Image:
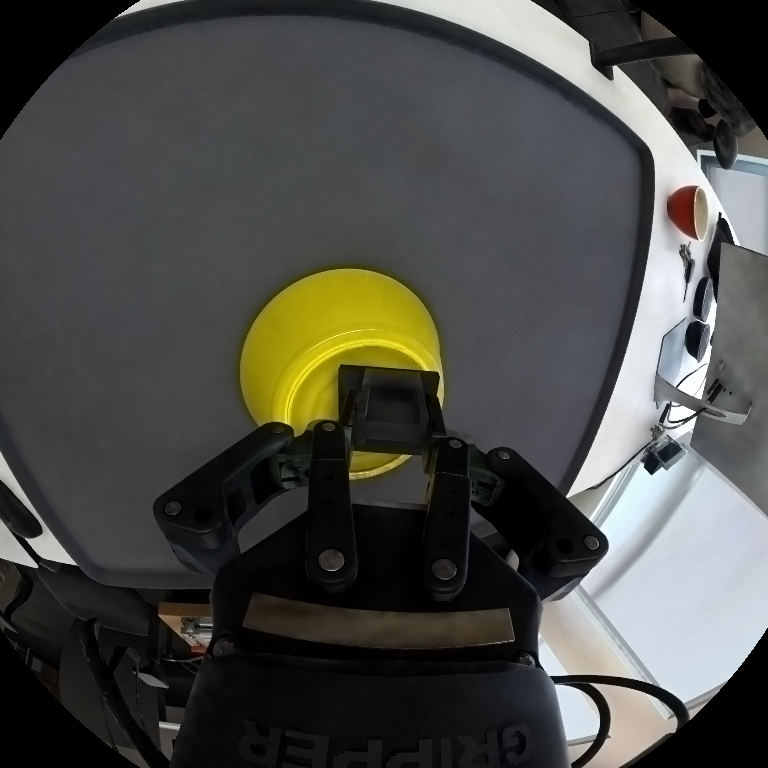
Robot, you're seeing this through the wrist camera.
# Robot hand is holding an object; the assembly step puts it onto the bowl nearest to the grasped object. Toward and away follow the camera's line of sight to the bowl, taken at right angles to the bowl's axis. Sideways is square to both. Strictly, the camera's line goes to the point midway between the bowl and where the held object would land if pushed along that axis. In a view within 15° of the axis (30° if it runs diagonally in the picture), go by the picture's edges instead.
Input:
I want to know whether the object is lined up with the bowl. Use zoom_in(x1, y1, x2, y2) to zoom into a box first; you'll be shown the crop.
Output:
zoom_in(170, 230, 500, 560)
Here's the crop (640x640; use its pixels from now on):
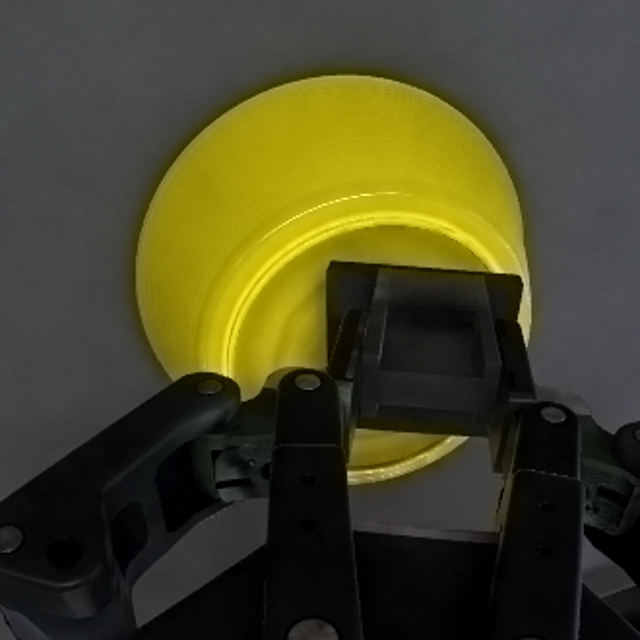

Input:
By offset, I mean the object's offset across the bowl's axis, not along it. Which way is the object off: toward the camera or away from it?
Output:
Toward the camera, 4.6 mm.

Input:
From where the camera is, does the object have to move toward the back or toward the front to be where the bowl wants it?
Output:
back

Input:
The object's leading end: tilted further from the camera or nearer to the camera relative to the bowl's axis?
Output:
Further

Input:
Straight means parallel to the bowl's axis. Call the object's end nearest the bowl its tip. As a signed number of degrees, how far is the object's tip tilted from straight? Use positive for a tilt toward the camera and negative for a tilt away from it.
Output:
-10.1°

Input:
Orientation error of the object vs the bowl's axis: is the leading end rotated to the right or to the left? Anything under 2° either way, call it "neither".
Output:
Right
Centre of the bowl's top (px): [376, 358]
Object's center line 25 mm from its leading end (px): [416, 397]
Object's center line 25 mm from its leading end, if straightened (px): [445, 397]
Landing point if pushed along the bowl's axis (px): [403, 330]
